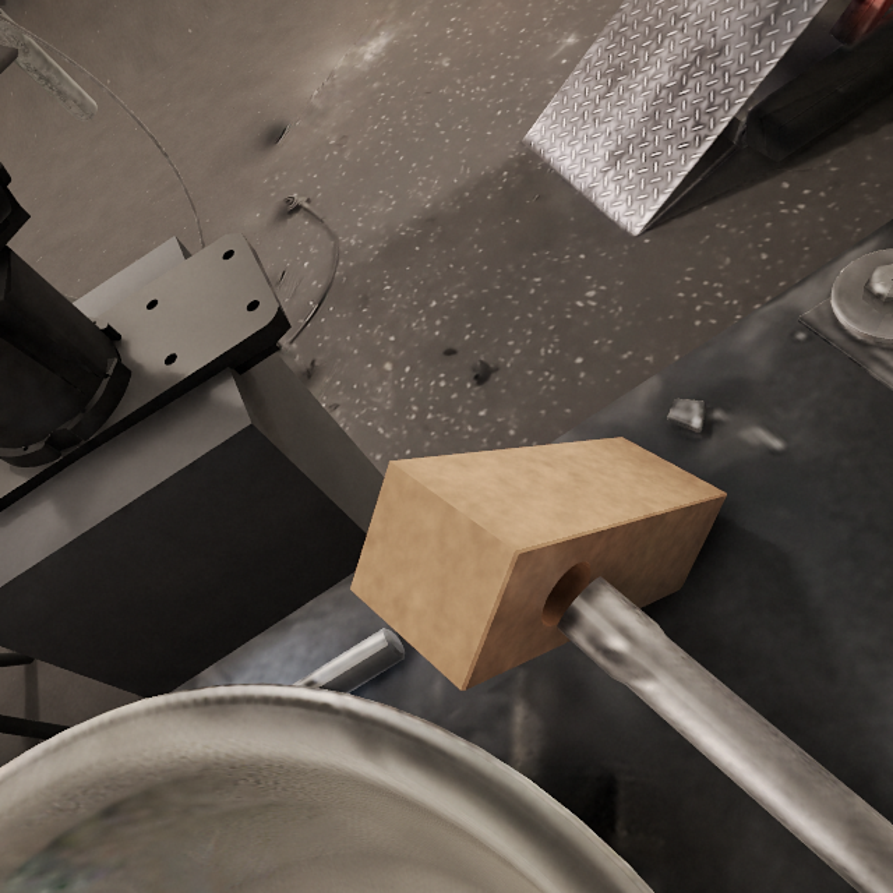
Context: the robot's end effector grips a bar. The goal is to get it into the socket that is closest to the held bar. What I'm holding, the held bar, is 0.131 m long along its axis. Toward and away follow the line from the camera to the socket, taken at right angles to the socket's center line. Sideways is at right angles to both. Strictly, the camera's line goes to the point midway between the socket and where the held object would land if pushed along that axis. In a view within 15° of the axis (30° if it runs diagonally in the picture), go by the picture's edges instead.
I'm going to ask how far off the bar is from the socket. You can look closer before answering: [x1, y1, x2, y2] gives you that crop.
[500, 480, 880, 860]
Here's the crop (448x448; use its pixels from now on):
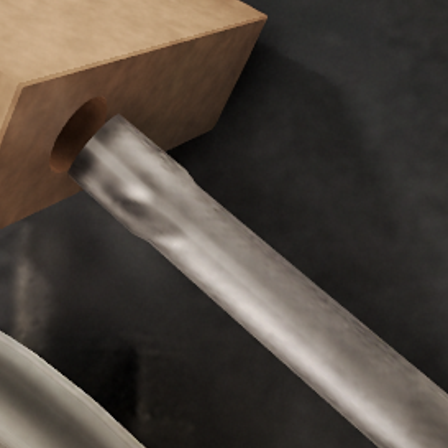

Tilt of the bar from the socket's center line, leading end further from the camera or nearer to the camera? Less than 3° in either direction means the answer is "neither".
nearer

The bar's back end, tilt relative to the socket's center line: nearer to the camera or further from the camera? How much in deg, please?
further, 11.5°

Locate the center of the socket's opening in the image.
(80, 136)

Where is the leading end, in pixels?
(94, 145)

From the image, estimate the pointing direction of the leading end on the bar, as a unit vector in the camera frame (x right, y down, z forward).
[-0.70, -0.59, 0.41]

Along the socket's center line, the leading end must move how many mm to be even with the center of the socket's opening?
3.0 mm

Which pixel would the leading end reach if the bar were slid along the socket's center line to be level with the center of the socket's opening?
(79, 135)

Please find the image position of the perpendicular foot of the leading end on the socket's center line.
(94, 146)
